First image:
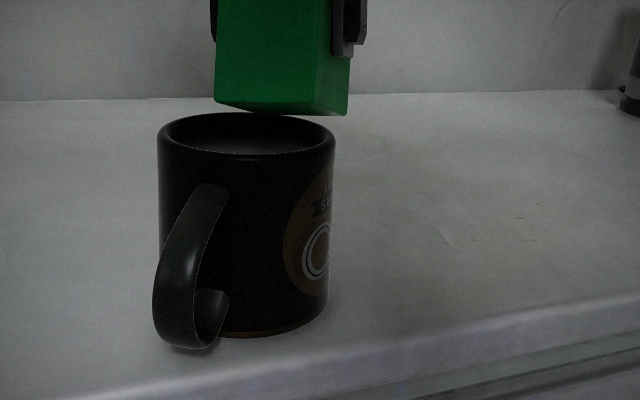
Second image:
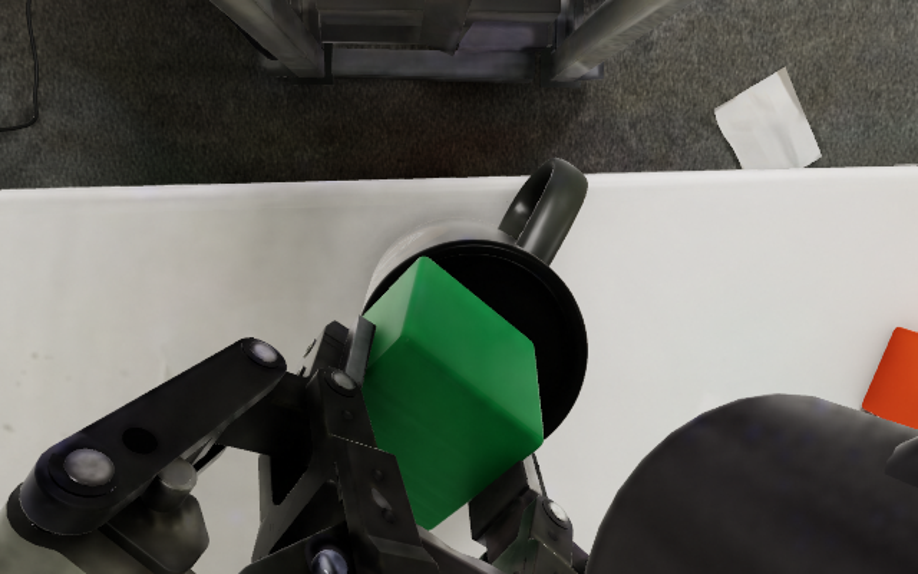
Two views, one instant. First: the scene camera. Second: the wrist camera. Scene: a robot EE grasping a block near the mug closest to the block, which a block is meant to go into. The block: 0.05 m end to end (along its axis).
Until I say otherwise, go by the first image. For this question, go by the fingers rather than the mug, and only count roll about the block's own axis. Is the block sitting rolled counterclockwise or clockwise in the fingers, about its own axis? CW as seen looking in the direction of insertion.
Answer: clockwise

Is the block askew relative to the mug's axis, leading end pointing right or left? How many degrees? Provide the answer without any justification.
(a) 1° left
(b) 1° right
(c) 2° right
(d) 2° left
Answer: d

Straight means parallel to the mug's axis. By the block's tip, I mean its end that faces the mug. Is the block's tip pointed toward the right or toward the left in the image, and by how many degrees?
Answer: Toward the left, 2°

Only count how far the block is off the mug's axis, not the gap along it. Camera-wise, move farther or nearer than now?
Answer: Farther

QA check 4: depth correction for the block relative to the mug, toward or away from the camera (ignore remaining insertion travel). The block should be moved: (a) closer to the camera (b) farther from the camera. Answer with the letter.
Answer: b

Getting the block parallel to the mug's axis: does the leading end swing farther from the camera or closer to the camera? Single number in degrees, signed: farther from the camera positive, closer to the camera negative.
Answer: 19

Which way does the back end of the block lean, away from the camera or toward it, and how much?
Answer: Away from the camera, 19 degrees.
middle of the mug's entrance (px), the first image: [247, 130]
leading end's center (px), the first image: [283, 109]
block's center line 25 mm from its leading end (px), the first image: [286, 57]
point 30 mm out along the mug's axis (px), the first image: [248, 69]
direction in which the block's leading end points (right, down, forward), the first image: [-0.06, 1.00, 0.04]
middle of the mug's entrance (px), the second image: [472, 359]
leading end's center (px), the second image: [432, 344]
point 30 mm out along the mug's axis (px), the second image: [481, 387]
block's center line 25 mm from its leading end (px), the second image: [425, 389]
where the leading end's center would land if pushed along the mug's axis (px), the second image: [431, 335]
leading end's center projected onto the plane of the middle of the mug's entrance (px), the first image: [282, 134]
